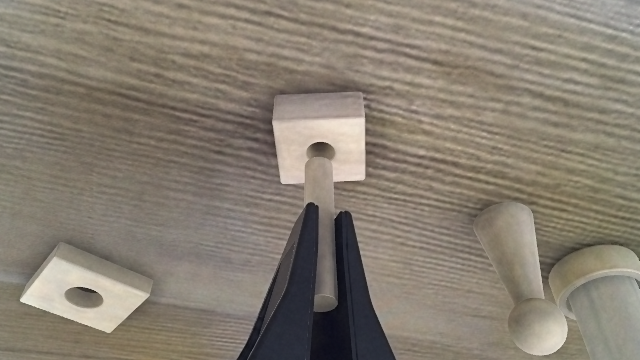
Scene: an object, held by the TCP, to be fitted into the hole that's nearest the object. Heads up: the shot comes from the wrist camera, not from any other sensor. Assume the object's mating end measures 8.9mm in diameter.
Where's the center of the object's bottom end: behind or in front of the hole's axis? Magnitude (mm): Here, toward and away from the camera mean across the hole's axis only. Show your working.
Leading end at [318, 165], hole at [320, 153]
Gap along the axis ≈ 13.5 mm
Pushed straight in, it lands at [318, 138]
Its miss has a component of 15.7 px toward the viewer
Scale that way ≈ 2.28 px/mm
Offset = 15.7 / 2.28 = 6.9 mm
Answer: 6.9 mm in front

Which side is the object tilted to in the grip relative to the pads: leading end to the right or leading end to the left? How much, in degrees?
0°

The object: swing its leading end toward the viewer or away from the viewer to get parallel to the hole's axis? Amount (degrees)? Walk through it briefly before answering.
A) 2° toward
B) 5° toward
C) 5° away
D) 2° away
Leading end at [318, 165]
30 mm back along its center line: [320, 244]
If it were straight, that would be at [318, 238]
The difference has a component of 6.0 px away from the viewer
At about 2.34 px/mm, that's 6.0 / 2.34 = 2.6 mm
Its tail end leans asin(2.6 / 30) = 5° that way, so its leading end points toward the viewer
Answer: C

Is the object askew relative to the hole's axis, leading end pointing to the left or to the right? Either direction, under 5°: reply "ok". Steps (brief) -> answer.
Leading end at [318, 165]
30 mm back along its center line: [320, 244]
If it were straight, that would be at [318, 238]
The difference has a component of 1.2 px to the right
At about 3.61 px/mm, that's 1.2 / 3.61 = 0.3 mm
Its tail end leans asin(0.3 / 30) = 1° that way, so its leading end points to the left
Answer: ok

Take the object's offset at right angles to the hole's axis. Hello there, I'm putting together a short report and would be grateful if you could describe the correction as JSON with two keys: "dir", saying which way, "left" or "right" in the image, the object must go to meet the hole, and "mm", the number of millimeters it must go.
{"dir": "right", "mm": 0.7}

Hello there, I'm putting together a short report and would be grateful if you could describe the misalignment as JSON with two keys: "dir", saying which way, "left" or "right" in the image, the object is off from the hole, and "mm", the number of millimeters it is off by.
{"dir": "left", "mm": 0.7}

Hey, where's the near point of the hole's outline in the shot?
[320, 142]

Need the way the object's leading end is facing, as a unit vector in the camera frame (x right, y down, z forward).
[-0.02, -0.75, 0.66]

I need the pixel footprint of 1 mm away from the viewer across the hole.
2.2
